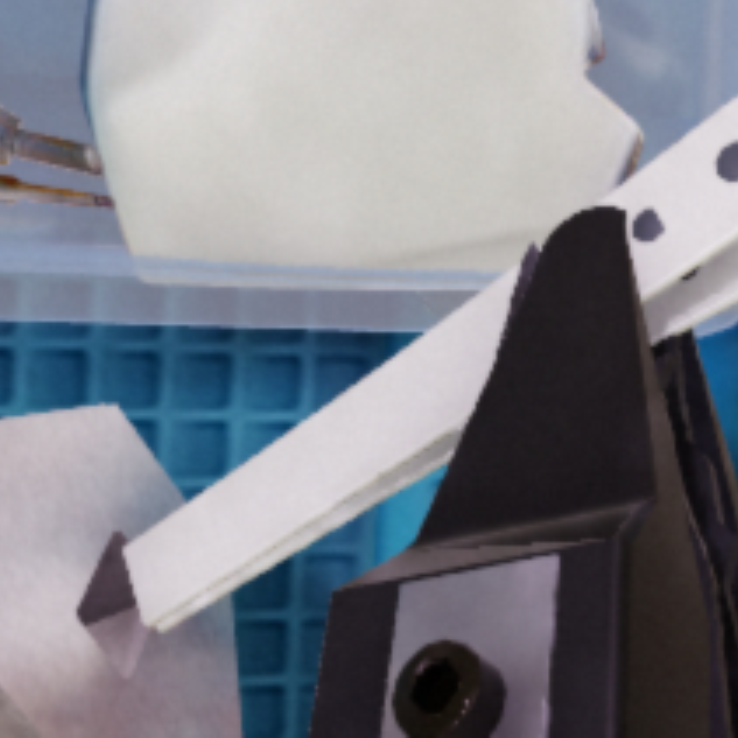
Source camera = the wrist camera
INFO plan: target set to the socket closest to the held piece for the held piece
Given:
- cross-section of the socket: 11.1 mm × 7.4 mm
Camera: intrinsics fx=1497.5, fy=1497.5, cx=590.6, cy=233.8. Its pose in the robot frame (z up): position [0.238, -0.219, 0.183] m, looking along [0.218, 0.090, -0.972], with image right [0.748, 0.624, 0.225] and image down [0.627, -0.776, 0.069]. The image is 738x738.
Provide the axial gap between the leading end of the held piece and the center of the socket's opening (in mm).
2.2
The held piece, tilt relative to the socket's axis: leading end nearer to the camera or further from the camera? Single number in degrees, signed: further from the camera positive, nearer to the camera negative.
-5
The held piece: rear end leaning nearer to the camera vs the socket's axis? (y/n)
no
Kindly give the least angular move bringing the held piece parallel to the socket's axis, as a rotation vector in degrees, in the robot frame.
[9, -1, -8]
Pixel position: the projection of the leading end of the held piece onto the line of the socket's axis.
(145, 592)
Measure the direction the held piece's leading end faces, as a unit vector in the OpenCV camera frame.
[-0.83, 0.55, 0.08]
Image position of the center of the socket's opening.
(122, 601)
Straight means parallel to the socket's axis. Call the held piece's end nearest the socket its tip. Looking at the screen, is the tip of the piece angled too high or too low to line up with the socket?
Too low
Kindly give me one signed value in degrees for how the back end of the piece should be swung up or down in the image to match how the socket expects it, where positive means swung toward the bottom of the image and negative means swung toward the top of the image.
+10°
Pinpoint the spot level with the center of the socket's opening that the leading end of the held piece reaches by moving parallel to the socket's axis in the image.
(120, 598)
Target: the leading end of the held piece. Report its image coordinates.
(143, 589)
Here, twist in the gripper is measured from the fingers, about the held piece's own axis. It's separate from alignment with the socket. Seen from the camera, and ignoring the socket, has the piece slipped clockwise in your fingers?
No
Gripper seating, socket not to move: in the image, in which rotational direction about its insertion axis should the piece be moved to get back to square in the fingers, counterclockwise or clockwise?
Clockwise
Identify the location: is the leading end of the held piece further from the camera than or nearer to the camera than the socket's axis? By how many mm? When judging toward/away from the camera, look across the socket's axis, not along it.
0.1 mm nearer
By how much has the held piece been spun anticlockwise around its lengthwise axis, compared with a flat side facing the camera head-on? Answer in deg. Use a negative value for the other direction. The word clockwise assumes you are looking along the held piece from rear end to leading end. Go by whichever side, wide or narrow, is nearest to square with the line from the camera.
-33
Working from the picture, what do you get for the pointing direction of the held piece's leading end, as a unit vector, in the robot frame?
[-0.27, -0.94, -0.23]
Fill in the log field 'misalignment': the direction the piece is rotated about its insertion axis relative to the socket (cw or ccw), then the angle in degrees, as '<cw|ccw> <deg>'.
ccw 33
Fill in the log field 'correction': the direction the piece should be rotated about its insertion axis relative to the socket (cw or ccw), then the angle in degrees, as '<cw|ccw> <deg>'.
cw 33
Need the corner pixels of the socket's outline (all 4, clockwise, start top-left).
(116, 525), (165, 590), (128, 683), (73, 614)
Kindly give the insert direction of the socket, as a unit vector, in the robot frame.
[-0.39, -0.85, -0.36]
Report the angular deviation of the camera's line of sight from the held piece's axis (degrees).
65
